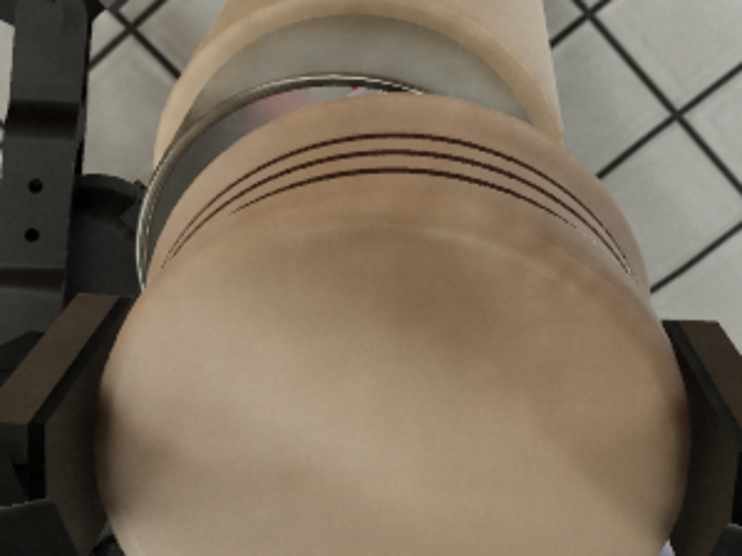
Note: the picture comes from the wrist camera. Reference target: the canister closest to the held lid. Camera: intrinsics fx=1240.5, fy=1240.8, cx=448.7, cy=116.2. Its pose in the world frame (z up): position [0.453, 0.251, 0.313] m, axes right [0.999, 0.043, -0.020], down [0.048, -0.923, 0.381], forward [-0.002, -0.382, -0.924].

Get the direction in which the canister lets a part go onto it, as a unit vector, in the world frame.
[0.00, 0.00, -1.00]

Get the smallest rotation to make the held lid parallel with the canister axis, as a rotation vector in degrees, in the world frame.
[0, -2, 0]

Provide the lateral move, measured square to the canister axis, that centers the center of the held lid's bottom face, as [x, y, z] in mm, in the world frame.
[-7.9, 2.7, 0.0]

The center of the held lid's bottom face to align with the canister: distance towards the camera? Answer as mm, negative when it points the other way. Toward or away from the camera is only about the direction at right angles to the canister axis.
1.8

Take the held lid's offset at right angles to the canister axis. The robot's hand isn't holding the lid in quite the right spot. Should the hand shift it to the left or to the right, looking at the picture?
It should shift it to the left.

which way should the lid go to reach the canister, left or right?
left

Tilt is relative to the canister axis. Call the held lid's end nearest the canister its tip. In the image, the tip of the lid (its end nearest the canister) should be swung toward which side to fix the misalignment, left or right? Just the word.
right

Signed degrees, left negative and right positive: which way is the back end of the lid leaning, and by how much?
+2°

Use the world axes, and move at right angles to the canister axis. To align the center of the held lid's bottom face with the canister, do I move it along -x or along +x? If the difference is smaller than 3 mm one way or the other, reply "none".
-x
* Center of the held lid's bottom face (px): (399, 324)
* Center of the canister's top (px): (344, 270)
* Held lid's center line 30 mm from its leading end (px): (393, 475)
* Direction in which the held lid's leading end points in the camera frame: [-0.02, -0.38, 0.92]
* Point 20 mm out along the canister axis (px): (328, 353)
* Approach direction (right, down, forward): [0.02, -0.38, 0.92]
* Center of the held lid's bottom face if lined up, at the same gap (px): (338, 303)
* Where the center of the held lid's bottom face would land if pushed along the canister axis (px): (402, 291)
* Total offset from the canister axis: 8.4 mm
